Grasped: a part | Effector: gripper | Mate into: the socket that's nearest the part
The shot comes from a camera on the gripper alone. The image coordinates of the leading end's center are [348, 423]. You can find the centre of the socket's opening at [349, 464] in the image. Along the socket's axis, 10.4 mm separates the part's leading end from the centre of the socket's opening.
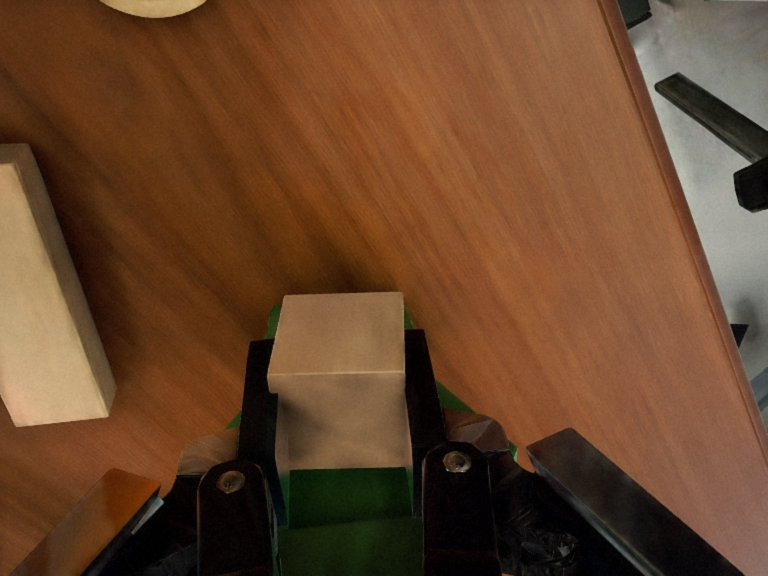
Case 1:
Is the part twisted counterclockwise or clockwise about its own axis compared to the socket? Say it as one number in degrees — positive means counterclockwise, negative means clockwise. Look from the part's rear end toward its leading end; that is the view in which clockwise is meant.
-6
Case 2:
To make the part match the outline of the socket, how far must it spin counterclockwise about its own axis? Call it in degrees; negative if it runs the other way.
6
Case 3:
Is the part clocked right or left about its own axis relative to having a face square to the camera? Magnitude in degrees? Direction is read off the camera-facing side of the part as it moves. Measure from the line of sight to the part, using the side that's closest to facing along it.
left, 7 deg
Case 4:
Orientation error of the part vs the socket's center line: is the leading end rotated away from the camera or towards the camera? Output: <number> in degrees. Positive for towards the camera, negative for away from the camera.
1
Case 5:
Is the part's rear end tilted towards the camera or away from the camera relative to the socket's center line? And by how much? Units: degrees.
away, 1 deg
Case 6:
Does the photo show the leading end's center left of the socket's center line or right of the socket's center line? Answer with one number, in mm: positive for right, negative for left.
0.9
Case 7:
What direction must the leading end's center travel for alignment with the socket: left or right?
left
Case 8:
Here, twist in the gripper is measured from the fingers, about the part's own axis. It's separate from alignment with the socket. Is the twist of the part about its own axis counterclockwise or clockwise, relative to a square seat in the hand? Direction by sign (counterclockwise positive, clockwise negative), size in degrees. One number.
-5
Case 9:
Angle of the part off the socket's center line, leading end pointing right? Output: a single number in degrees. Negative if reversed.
-1
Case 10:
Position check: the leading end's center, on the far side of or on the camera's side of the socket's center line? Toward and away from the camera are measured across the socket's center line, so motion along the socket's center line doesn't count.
far side
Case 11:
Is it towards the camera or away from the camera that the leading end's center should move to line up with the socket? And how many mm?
towards, 3.8 mm
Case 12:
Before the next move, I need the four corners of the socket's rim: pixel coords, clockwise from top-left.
[283, 421], [406, 408], [425, 514], [281, 530]
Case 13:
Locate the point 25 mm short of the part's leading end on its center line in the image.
[340, 341]
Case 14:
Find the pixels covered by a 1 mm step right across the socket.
4.1
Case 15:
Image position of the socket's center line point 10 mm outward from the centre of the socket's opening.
[346, 436]
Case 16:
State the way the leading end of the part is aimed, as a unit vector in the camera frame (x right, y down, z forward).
[0.04, 0.83, 0.56]
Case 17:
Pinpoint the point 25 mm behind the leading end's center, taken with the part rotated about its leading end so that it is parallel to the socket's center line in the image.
[339, 343]
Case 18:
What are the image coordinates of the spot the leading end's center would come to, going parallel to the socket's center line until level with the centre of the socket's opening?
[351, 452]
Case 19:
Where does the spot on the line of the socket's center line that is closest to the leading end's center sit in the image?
[345, 435]
